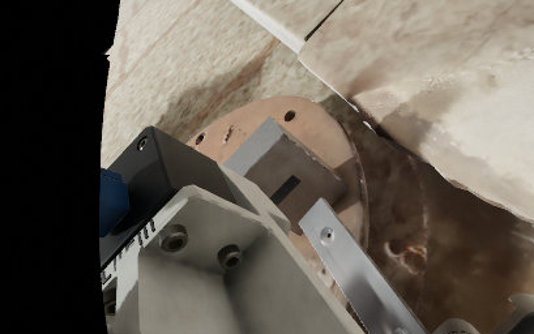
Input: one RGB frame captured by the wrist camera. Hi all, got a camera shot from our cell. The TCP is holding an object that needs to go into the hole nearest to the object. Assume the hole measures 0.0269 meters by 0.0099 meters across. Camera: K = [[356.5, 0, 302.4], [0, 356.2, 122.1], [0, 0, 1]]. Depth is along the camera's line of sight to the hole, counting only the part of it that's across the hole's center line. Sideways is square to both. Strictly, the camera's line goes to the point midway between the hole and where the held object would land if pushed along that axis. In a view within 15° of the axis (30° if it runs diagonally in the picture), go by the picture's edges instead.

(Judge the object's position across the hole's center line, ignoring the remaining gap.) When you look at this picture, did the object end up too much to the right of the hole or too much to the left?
right

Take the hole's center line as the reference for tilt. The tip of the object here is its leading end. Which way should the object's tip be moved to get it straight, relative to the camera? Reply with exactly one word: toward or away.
away

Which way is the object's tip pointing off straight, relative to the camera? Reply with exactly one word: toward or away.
toward

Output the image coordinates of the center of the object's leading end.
(311, 210)

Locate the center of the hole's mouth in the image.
(282, 192)

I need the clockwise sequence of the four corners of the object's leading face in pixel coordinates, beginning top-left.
(320, 196), (325, 199), (302, 224), (297, 222)

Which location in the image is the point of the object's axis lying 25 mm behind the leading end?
(332, 240)

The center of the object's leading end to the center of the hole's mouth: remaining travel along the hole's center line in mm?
24.7 mm

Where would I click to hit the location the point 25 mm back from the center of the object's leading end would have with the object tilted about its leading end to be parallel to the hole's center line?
(330, 239)

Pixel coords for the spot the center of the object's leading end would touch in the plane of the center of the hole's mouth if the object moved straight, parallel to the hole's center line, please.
(295, 186)
